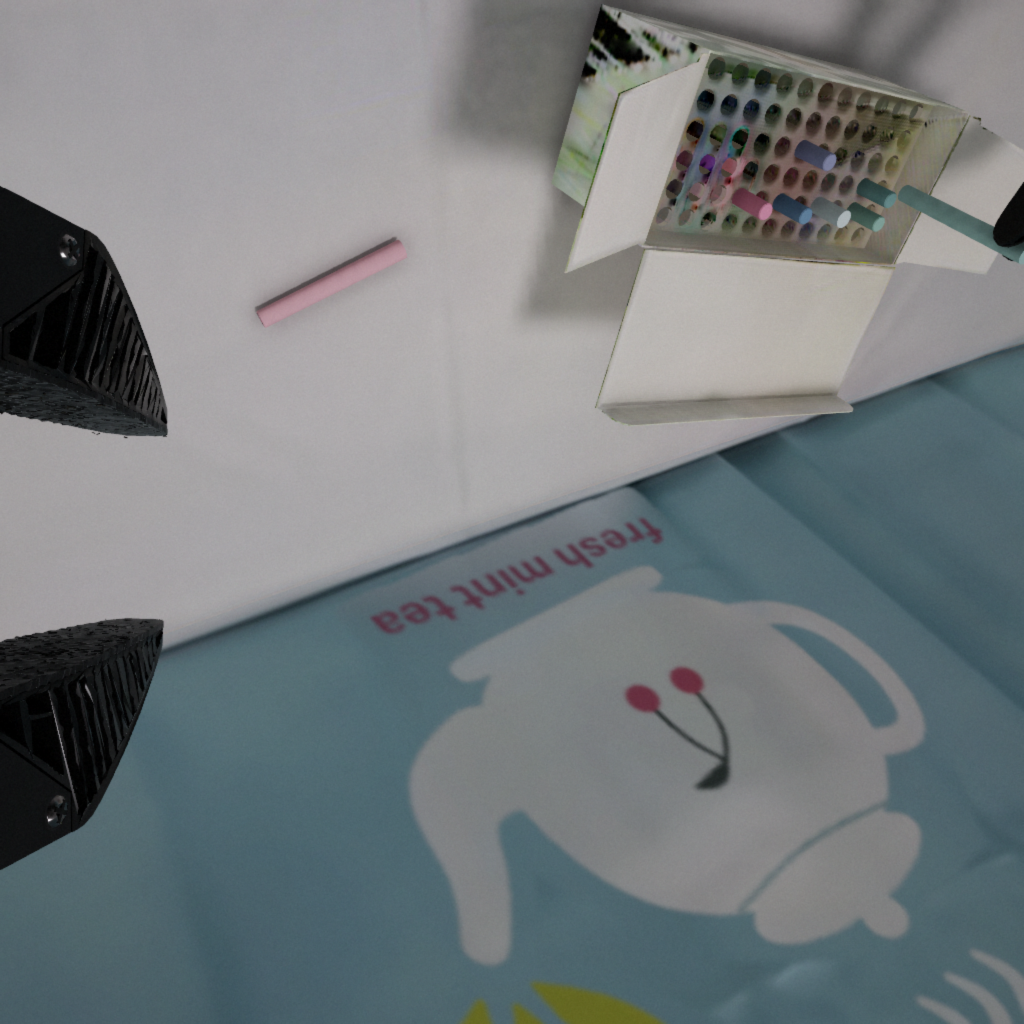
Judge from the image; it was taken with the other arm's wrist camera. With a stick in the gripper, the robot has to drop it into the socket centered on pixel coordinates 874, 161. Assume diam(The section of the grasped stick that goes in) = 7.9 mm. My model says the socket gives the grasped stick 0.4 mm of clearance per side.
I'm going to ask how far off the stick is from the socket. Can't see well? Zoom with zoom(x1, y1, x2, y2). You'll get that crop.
zoom(820, 110, 970, 260)
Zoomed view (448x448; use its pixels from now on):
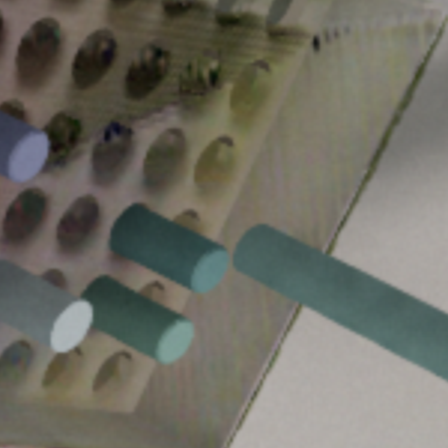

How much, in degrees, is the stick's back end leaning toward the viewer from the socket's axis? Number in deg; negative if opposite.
0

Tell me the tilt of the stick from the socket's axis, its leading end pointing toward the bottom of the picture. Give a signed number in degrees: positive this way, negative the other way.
-1

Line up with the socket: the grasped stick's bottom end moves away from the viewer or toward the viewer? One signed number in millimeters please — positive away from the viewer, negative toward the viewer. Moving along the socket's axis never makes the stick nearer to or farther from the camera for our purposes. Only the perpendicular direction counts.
2.5

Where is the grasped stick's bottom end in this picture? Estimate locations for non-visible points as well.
[249, 246]

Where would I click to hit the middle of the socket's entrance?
[163, 154]

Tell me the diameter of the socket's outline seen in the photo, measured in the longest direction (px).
60 px

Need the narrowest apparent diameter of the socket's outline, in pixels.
32 px

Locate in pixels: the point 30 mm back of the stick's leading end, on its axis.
[396, 321]

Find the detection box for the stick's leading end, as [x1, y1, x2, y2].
[230, 222, 269, 270]

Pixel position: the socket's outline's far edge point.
[178, 161]

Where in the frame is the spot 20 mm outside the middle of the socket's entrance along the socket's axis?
[255, 196]

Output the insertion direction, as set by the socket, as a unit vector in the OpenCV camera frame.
[-0.48, -0.59, 0.64]

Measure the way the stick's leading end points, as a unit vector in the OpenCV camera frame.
[-0.47, -0.60, 0.64]

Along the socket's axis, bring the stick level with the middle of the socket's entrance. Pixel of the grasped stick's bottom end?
[132, 190]

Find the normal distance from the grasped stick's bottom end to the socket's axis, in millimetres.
7.3 mm
